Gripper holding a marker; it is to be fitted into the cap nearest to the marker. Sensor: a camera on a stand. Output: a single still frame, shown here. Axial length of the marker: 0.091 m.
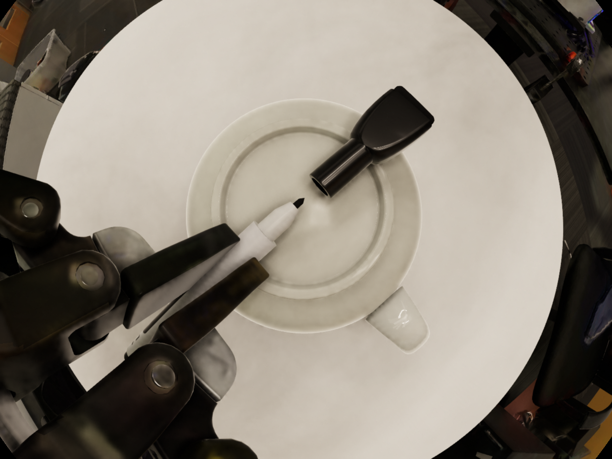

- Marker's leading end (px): (304, 197)
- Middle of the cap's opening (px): (319, 186)
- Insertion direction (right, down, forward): [0.75, -0.67, 0.00]
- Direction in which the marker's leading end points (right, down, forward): [0.74, -0.67, 0.02]
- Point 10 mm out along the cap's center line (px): (295, 208)
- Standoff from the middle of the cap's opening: 6 mm
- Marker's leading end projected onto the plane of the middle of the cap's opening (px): (319, 184)
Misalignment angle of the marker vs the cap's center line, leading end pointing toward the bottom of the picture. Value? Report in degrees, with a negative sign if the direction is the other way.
0
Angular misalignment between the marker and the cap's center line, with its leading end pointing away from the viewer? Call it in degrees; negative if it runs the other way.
1
